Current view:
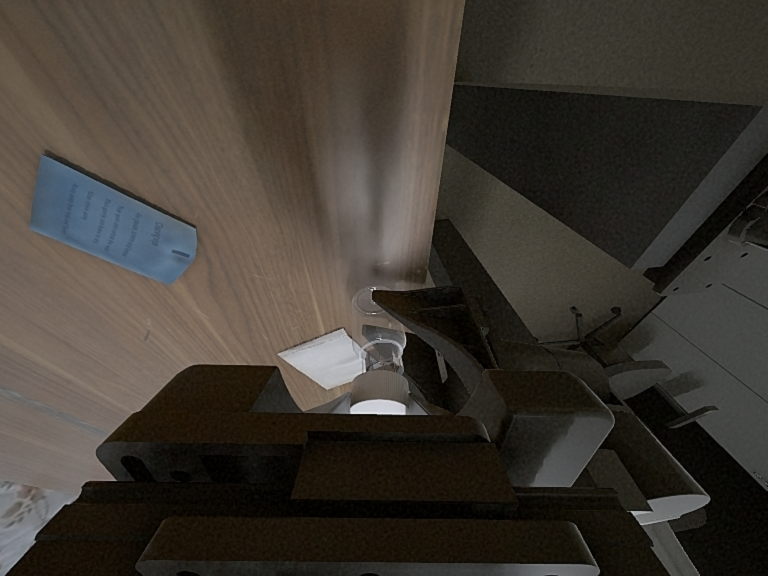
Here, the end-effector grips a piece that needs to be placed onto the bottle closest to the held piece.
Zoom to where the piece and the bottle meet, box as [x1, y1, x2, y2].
[310, 300, 450, 440]
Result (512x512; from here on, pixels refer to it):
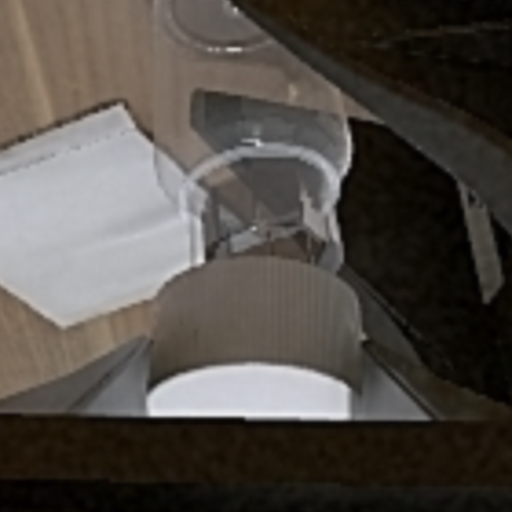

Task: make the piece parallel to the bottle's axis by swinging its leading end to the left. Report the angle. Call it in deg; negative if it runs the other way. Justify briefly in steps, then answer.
Leading end at (256, 309)
10 mm back along its center line: (255, 365)
If it were straight, that would be at (262, 365)
The difference has a component of 7.0 px to the left
At about 5.84 px/mm, that's 7.0 / 5.84 = 1.2 mm
Its back end leans asin(1.2 / 10) = 7° that way, so its leading end points to the right
So: 7

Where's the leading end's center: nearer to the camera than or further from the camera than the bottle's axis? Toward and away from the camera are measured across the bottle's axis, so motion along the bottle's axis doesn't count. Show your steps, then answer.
Leading end at (256, 309), bottle at (266, 254)
Gap along the axis ≈ 20.4 mm
Pushed straight on, it lands at (246, 210)
Its miss has a component of 46.2 px nearer to the camera
Scale that way ≈ 2.65 px/mm
Offset = 46.2 / 2.65 = 17.4 mm
So: nearer
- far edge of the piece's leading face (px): (262, 355)
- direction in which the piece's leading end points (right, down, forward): [0.01, -0.66, 0.75]
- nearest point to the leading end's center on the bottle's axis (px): (277, 350)
